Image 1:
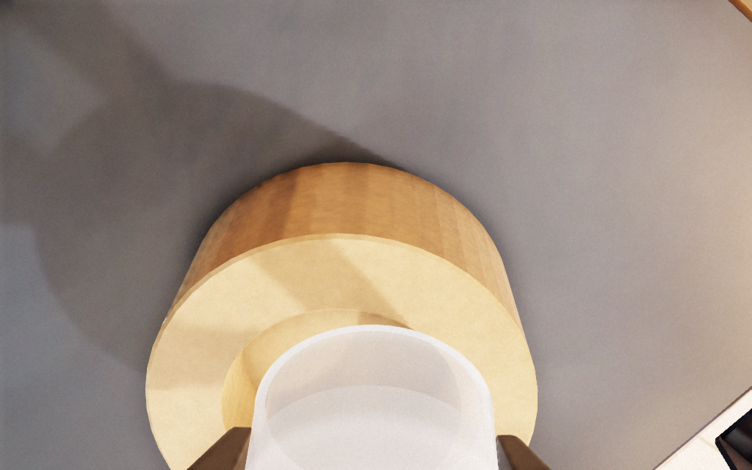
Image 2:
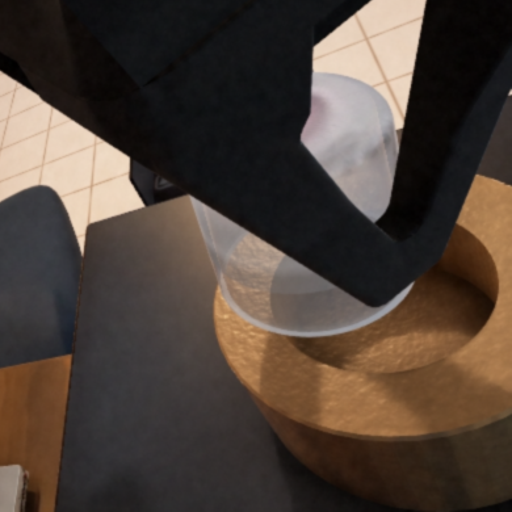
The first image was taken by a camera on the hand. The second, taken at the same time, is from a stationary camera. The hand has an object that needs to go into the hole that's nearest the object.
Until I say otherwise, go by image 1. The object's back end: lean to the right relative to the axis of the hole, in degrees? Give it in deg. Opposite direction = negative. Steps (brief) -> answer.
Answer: Leading end at (373, 415)
10 mm back along its center line: (372, 468)
If it were straight, that would be at (373, 461)
The difference has a component of 0.4 px to the left
At about 7.21 px/mm, that's 0.4 / 7.21 = 0.1 mm
Its back end leans asin(0.1 / 10) = 1° that way, so its leading end points to the right
Final answer: -1

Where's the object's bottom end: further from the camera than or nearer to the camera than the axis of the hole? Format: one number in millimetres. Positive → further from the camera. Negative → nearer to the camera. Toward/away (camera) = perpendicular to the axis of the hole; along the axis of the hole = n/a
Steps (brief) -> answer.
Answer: Image 1: leading end at (373, 415), hole at (341, 412)
Image 2: leading end at (310, 265), hole at (372, 284)
Let g be the gap along the axis, d the offset away from image 1's camera, and s the offset to the right in image 1
s ≈ 5.1 mm
In image 1 it looks 0.1 mm out along the axis: 0.61 g + 0.79 d - 0.02 s = 0.1
In image 2 it looks -9.0 mm across the axis (right is positive): 0.85 d - 0.52 s = -9.0
Solving: g = 10.0 mm, d = -7.5 mm
Final answer: -7.5

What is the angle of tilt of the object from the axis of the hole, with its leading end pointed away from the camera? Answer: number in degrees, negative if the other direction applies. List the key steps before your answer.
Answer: If it were straight, the object would be seen about 38° from end-on
It's seen about 45° from end-on
Its back end leans 45 - 38 = 7° further from the camera, so its leading end points nearer to the camera
Final answer: -7
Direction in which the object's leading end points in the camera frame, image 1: [0.02, -0.54, 0.84]
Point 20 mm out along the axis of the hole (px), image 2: (348, 220)
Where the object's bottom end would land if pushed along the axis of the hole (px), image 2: (324, 294)
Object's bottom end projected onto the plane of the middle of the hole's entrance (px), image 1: (374, 376)
